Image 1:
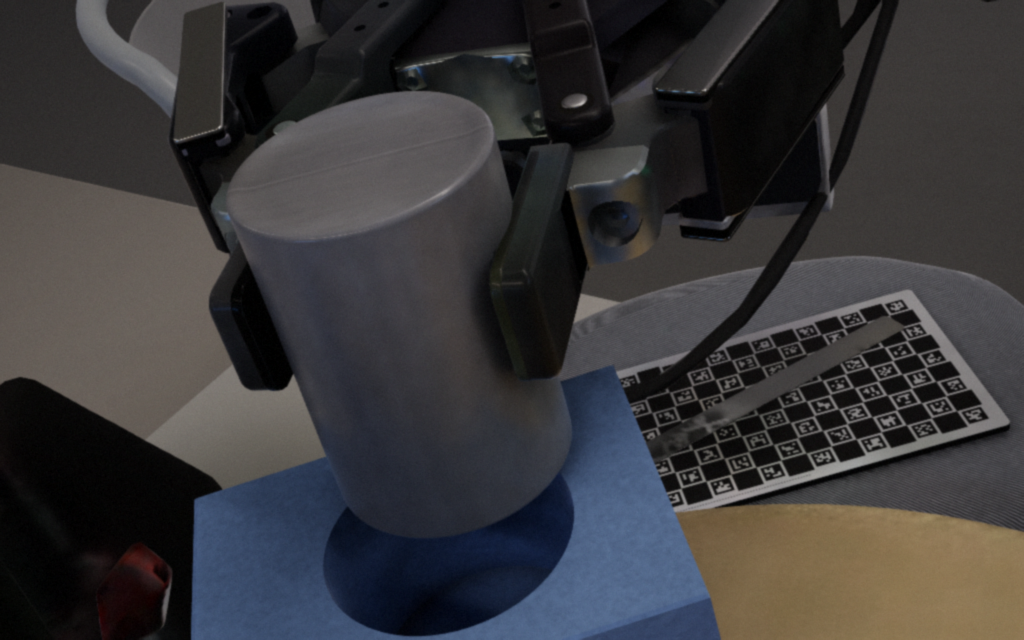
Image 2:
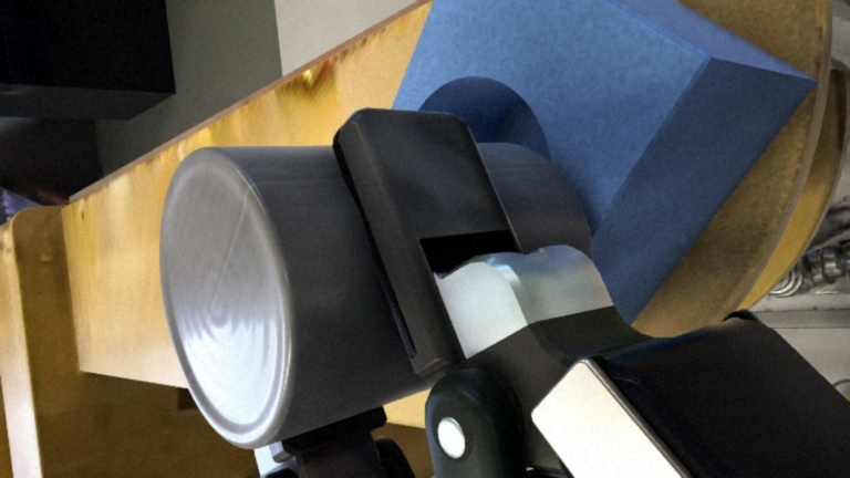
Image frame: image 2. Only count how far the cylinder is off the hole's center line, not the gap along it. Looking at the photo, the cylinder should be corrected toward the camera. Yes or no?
No
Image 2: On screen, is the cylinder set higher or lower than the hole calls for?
lower
